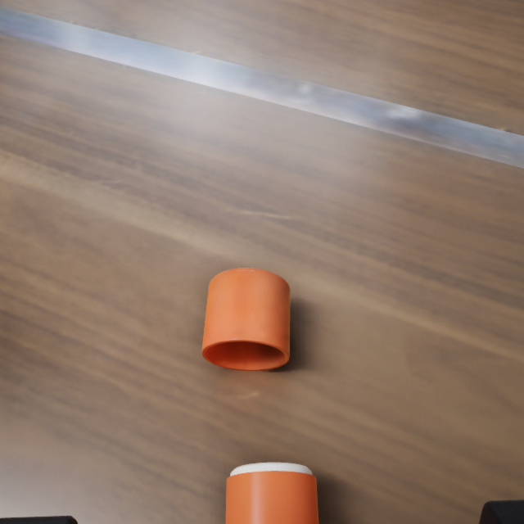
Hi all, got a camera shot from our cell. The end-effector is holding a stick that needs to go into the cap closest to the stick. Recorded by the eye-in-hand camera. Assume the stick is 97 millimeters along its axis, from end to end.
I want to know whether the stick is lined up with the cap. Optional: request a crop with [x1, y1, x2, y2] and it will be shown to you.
[160, 254, 430, 524]
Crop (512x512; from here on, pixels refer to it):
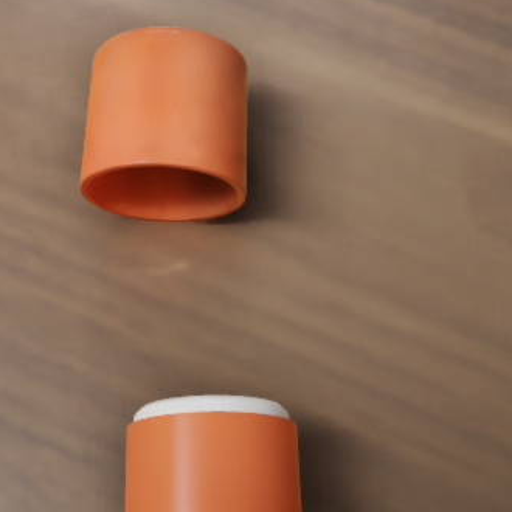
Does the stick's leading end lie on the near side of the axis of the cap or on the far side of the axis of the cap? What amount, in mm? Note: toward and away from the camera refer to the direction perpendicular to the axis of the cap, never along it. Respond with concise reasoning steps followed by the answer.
Leading end at (211, 410), cap at (162, 195)
Gap along the axis ≈ 33.2 mm
Pushed straight in, it lands at (218, 195)
Its miss has a component of 2.3 px to the near side
Scale that way ≈ 2.13 px/mm
Offset = 2.3 / 2.13 = 1.1 mm
=> Near side, 1.1 mm
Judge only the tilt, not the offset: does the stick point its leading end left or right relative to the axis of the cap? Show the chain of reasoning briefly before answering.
Leading end at (211, 410)
10 mm back along its center line: (212, 484)
If it were straight, that would be at (208, 484)
The difference has a component of 3.6 px right
At about 7.03 px/mm, that's 3.6 / 7.03 = 0.5 mm
Its tail end leans asin(0.5 / 10) = 3° that way, so its leading end points left
=> Left
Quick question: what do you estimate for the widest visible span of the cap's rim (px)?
152 px
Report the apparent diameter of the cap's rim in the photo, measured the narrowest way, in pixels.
53 px
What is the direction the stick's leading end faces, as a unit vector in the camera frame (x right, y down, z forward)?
[-0.01, -0.85, 0.52]
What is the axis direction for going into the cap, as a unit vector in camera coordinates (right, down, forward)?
[0.04, -0.86, 0.50]
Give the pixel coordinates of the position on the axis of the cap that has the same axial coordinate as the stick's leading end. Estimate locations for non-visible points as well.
(149, 408)
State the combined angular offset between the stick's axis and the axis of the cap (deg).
3°
